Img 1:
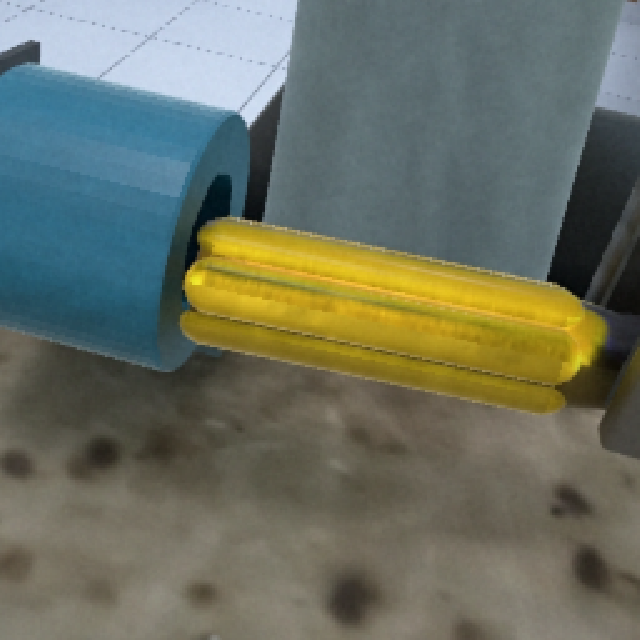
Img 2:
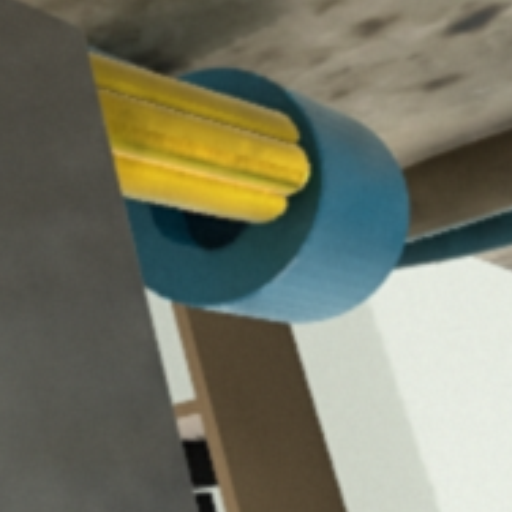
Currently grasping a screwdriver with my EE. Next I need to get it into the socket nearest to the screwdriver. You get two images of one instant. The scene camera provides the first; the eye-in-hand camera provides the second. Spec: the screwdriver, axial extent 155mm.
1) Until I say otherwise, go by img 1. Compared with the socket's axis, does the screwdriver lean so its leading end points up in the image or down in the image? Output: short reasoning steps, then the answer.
Leading end at x=194, y=274
50 mm back along its center line: x=572, y=354
If it were straight, that would be at x=577, y=373
The difference has a component of 16.3 px up in the image
At about 7.99 px/mm, that's 16.3 / 7.99 = 2.0 mm
Its rear end leans asin(2.0 / 50) = 2° that way, so its leading end points down in the image
=> down
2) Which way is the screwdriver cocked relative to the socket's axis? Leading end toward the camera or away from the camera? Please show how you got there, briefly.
If it were straight, the screwdriver would be seen about 76° from end-on
It's seen about 82° from end-on
Its rear end leans 82 - 76 = 6° away from the camera, so its leading end points toward the camera
=> toward
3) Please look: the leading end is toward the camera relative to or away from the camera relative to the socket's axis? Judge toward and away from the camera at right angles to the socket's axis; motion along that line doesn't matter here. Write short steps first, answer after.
Img 1: leading end at x=194, y=274, socket at x=208, y=241
Img 2: leading end at x=262, y=168, socket at x=202, y=184
Let g be the gap along the axis, d the offset away from img 1's camera, and s the offset downward in img 1
s ≈ 4.7 mm
In img 1 it looks -0.7 mm out along the axis: 0.97 g + 0.24 d = -0.7
In img 2 it looks -7.1 mm out along the axis: 0.51 g + 0.86 d + 0.01 s = -7.1
Solving: g = 1.6 mm, d = -9.2 mm
=> toward
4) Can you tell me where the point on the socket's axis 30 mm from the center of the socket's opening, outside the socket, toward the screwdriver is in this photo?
x=417, y=294
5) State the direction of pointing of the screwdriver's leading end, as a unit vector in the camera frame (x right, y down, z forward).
[-0.98, -0.21, 0.00]
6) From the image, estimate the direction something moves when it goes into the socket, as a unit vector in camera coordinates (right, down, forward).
[-0.97, -0.23, 0.11]
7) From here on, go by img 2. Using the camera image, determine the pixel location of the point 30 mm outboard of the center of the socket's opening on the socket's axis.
x=88, y=148
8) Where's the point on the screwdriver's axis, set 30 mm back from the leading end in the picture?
x=126, y=132
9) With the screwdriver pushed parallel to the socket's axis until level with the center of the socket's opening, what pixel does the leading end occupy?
x=267, y=170
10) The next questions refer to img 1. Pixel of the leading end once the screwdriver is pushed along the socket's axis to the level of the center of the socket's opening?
x=182, y=271
